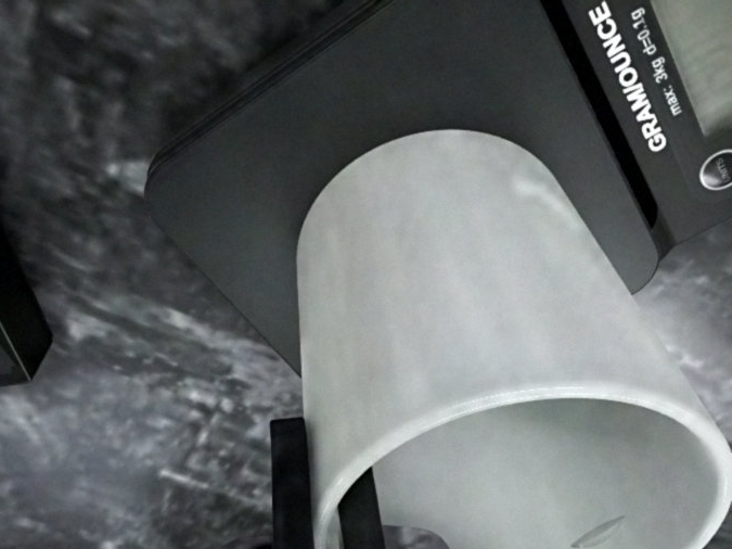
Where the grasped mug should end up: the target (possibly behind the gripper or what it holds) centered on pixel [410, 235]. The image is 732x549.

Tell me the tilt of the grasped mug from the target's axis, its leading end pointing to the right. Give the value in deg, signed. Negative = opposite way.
-2
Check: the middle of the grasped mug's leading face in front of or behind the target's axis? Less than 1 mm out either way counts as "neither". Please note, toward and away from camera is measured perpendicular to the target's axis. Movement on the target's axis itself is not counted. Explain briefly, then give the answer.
Leading end at x=431, y=252, target at x=410, y=235
Gap along the axis ≈ 17.9 mm
Pushed straight on, it lands at x=423, y=222
Its miss has a component of 9.3 px toward the viewer
Scale that way ≈ 2.73 px/mm
Offset = 9.3 / 2.73 = 3.4 mm
Answer: In front
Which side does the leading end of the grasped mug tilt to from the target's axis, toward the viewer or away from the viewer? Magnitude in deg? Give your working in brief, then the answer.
Leading end at x=431, y=252
50 mm back along its center line: x=468, y=371
If it were straight, that would be at x=460, y=362
The difference has a component of 10.5 px away from the viewer
At about 3.11 px/mm, that's 10.5 / 3.11 = 3.4 mm
Its rear end leans asin(3.4 / 50) = 4° that way, so its leading end points toward the viewer
Answer: 4° toward
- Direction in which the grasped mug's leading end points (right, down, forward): [-0.06, -0.63, 0.77]
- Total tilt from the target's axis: 4°
